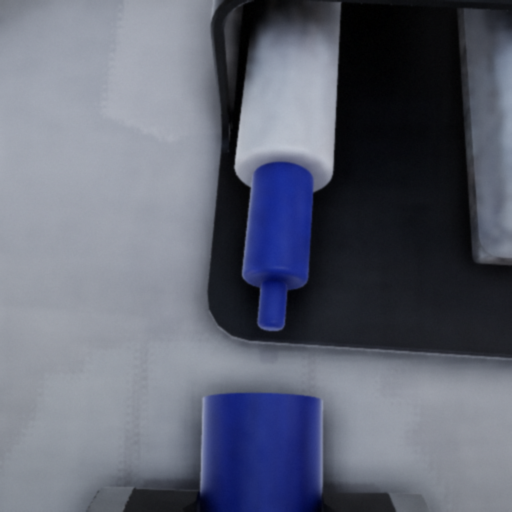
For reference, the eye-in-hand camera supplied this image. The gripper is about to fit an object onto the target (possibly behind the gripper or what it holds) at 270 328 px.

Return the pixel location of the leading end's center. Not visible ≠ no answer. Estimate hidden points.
(262, 400)
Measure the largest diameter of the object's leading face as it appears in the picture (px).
119
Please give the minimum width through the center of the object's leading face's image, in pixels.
13
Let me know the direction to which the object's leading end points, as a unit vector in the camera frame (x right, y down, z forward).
[0.02, -0.94, 0.35]
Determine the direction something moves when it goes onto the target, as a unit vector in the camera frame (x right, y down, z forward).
[0.07, -0.94, 0.34]
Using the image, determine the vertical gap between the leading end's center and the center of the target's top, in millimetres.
10.9
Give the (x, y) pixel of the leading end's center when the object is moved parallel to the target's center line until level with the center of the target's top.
(267, 332)
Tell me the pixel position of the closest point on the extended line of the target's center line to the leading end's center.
(266, 398)
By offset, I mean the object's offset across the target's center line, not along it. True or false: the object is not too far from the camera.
False
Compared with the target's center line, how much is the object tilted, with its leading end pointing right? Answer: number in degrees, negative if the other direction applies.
-3
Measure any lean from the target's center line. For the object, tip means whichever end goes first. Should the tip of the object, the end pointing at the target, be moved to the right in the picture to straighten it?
Yes
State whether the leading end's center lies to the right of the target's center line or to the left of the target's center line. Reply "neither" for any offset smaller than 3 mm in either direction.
neither
